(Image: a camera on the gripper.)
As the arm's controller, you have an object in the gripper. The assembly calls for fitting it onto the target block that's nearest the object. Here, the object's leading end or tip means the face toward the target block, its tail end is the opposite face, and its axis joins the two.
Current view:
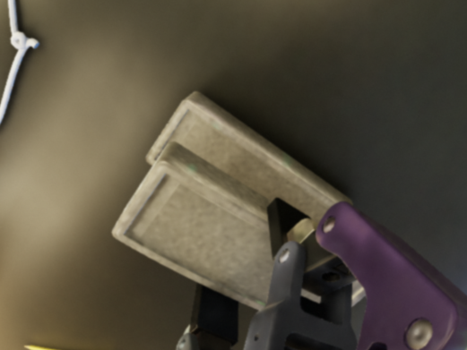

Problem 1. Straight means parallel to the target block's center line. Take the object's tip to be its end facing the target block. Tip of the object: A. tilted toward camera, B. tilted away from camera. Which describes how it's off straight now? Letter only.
B
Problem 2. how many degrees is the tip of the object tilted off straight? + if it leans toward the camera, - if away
-1.9°
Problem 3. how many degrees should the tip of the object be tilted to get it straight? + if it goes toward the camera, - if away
+1.9°
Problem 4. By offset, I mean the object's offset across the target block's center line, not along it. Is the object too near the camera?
No
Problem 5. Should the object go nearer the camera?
Yes
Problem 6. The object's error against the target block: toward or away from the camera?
Away
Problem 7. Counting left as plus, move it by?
1.7 mm
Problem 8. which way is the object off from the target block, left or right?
right
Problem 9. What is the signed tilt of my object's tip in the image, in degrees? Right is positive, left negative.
-7.5°
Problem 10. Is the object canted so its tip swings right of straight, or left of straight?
Left
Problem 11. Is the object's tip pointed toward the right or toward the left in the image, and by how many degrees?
Toward the left, 7.5°
